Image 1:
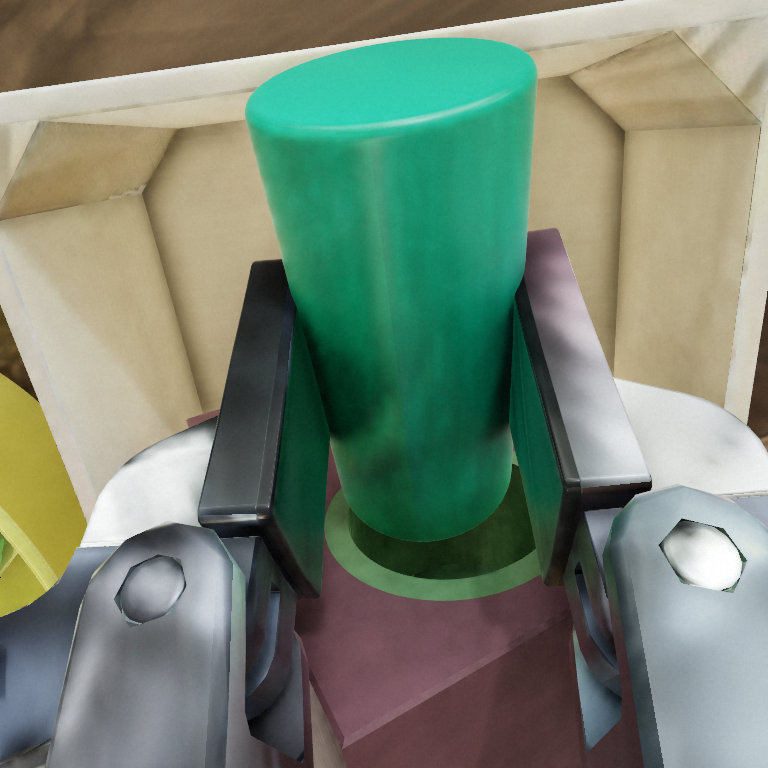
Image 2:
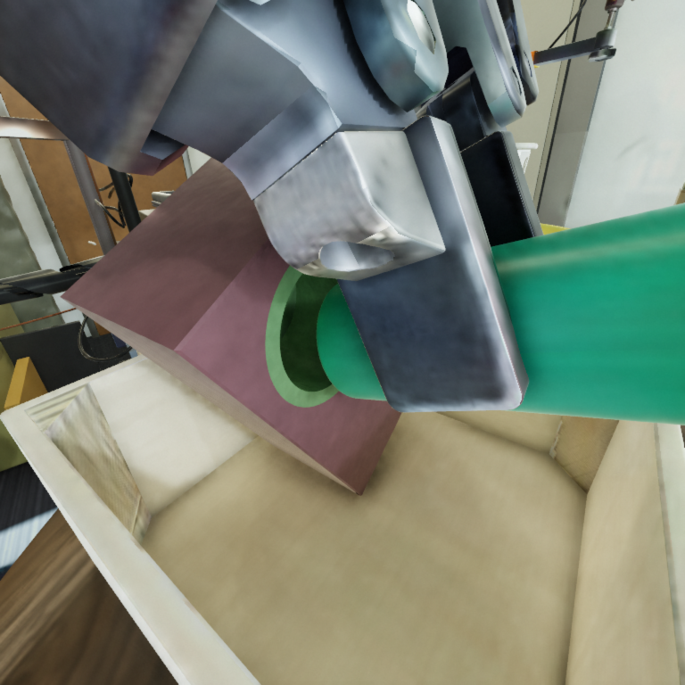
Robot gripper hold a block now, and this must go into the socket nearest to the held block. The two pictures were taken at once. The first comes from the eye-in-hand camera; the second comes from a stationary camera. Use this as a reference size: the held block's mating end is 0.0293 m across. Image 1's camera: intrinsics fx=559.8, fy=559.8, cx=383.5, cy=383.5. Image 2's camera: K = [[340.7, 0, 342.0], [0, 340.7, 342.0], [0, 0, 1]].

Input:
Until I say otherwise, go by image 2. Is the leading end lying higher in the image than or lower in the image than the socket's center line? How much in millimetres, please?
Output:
1.7 mm lower
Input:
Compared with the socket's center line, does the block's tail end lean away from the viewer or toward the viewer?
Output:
Toward
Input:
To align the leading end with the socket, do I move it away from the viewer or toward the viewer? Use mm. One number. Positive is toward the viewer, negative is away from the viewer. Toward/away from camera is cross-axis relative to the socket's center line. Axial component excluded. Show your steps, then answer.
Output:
Image 2: leading end at (356, 338), socket at (330, 324)
Image 1: leading end at (424, 469), socket at (448, 506)
Let g be the gap along the axis, d the offset away from image 2's camera, and s the offset downward in image 2
s ≈ 1.7 mm
In image 2 it looks 6.9 mm out along the axis: 0.82 g + 0.57 d - 0.01 s = 6.9
In image 1 it looks -3.4 mm across the axis (right is positive): -0.86 d + 0.51 s = -3.4
Solving: g = 5.0 mm, d = 5.0 mm
Answer: 5.0
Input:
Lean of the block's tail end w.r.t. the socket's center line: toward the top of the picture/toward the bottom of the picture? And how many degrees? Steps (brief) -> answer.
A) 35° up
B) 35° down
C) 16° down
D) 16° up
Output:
Leading end at (356, 338)
50 mm back along its center line: (617, 314)
If it were straight, that would be at (605, 410)
The difference has a component of 90.7 px toward the top of the picture
At about 6.38 px/mm, that's 90.7 / 6.38 = 14.2 mm
Its tail end leans asin(14.2 / 50) = 16° that way, so its leading end points toward the bottom of the picture
Answer: D
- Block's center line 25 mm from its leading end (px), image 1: (410, 357)
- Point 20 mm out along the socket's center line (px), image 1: (438, 397)
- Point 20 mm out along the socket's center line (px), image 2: (406, 344)
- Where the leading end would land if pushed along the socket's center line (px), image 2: (339, 334)
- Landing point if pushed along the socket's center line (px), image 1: (427, 493)
